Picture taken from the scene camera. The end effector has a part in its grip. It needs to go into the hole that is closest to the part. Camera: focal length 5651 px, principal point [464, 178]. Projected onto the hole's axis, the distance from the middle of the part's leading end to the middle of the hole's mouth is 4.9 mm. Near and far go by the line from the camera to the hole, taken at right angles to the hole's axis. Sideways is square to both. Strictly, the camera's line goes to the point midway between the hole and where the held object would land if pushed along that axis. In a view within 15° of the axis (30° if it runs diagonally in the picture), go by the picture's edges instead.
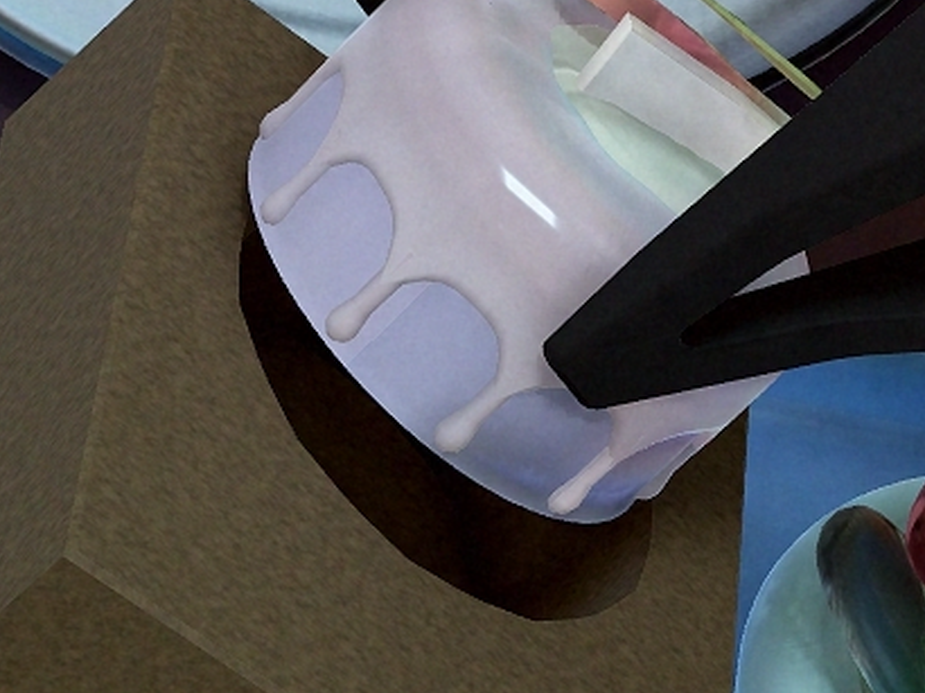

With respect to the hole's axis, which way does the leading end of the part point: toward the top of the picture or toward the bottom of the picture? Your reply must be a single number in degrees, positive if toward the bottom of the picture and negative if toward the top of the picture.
3.1
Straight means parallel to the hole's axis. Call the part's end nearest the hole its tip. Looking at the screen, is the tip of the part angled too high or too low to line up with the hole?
Too low
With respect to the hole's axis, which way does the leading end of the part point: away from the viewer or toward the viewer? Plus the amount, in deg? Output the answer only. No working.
toward, 7.7°
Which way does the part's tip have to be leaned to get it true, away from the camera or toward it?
Away
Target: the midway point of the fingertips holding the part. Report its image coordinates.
[463, 192]
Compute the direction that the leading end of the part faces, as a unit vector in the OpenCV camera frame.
[-0.66, 0.64, 0.39]
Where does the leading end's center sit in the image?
[447, 318]
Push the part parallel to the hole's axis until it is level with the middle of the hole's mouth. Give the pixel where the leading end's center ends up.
[422, 339]
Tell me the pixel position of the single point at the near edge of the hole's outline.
[335, 489]
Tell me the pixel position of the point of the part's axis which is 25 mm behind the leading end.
[579, 190]
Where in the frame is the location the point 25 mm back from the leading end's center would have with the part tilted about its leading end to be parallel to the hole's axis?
[577, 206]
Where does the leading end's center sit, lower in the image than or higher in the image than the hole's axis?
higher
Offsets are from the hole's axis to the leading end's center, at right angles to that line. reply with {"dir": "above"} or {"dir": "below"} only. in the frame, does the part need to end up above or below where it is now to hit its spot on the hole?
{"dir": "below"}
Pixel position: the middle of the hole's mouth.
[450, 389]
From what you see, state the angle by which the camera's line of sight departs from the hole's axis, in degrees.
58.0°
